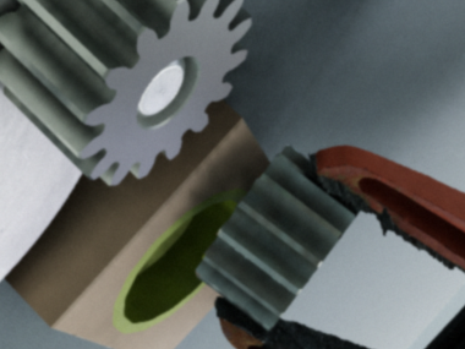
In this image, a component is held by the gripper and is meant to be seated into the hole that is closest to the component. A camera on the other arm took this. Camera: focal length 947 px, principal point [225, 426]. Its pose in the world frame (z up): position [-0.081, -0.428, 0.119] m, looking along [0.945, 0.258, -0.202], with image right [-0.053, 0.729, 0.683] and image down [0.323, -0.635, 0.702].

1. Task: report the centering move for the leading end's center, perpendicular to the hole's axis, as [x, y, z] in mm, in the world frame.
[21.3, -14.1, 0.0]
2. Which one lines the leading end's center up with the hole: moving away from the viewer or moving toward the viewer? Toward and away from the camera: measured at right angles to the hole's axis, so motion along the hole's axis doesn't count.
Away
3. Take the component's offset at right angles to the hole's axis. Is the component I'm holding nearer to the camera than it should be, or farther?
It's nearer than it should be.
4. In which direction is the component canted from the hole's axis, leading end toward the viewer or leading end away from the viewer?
Toward
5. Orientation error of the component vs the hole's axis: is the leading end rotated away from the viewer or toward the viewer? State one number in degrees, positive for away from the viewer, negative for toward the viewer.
-15
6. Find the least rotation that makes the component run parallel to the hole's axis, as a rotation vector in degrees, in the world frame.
[12, -11, 0]
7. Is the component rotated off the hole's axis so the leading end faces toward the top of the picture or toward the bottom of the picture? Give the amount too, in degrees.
Down, 7°
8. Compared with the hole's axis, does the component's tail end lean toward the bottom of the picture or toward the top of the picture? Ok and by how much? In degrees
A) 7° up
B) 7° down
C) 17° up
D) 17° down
A
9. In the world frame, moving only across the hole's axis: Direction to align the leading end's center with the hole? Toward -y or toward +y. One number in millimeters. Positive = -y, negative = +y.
+14.1
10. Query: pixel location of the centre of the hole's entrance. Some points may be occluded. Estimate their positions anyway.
[184, 263]
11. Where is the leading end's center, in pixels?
[241, 210]
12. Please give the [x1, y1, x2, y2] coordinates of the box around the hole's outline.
[124, 200, 241, 323]
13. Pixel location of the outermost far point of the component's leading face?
[243, 219]
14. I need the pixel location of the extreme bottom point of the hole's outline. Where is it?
[129, 322]
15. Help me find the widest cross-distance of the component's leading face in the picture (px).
161 px
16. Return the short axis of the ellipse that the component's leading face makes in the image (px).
14 px
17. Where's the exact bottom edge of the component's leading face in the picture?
[194, 275]
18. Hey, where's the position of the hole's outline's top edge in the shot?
[240, 204]
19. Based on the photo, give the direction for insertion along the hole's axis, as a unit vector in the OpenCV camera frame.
[-0.68, -0.70, 0.20]
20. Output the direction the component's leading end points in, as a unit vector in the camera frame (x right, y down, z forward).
[-0.80, -0.60, -0.03]
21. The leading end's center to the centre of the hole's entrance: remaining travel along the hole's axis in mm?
6.8 mm
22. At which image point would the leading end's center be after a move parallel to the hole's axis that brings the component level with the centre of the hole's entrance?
[224, 194]
